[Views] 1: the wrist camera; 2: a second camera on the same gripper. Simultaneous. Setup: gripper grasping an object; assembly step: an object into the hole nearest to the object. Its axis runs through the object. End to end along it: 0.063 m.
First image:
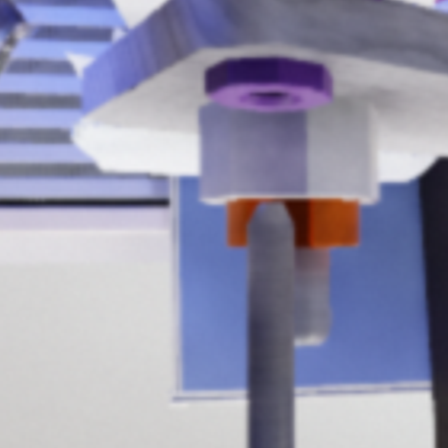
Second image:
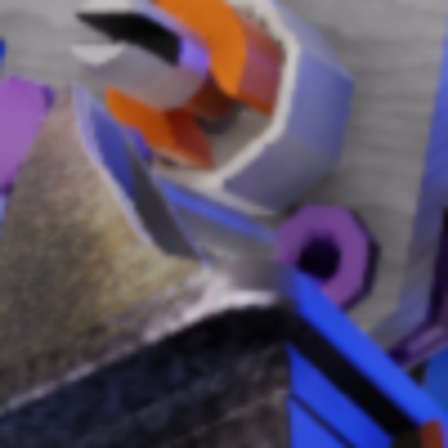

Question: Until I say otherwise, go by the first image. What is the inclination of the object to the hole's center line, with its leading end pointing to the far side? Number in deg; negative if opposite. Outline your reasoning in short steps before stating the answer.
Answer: Leading end at (270, 203)
30 mm back along its center line: (270, 403)
If it were straight, that would be at (272, 402)
The difference has a component of 1.3 px to the near side
At about 1.65 px/mm, that's 1.3 / 1.65 = 0.8 mm
Its rear end leans asin(0.8 / 30) = 2° that way, so its leading end points to the far side
So: 2
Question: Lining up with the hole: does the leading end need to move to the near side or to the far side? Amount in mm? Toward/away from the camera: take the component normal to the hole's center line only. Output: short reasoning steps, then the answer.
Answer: The first image: leading end at (270, 203), hole at (270, 99)
The second image: leading end at (267, 248), hole at (315, 259)
Let g be the gap along the axis, d the offset away from the first image's camera, and s the offset to the right in the first image
s ≈ -0.1 mm
In the first image it looks 15.1 mm out along the axis: 0.98 g + 0.2 d = 15.1
In the second image it looks 1.4 mm across the axis (down is positive): -0.7 d + 0.71 s = 1.4
Solving: g = 15.8 mm, d = -2.1 mm
So: 2.1 mm to the far side
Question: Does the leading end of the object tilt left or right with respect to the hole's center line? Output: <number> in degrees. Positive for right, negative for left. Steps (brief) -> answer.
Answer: Leading end at (270, 203)
30 mm back along its center line: (270, 403)
If it were straight, that would be at (272, 402)
The difference has a component of 2.1 px left
At about 6.7 px/mm, that's 2.1 / 6.7 = 0.3 mm
Its rear end leans asin(0.3 / 30) = 1° that way, so its leading end points right
So: 1
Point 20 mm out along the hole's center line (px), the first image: (271, 231)
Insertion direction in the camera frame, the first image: [-0.01, -1.00, -0.03]
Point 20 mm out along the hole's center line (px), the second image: (249, 229)
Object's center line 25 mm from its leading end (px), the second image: (177, 209)
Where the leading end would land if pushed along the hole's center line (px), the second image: (318, 270)
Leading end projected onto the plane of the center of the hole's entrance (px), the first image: (269, 96)
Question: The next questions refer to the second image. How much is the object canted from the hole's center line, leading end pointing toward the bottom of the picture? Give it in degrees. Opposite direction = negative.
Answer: -1
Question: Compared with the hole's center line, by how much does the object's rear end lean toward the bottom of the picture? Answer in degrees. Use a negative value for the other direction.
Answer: 1
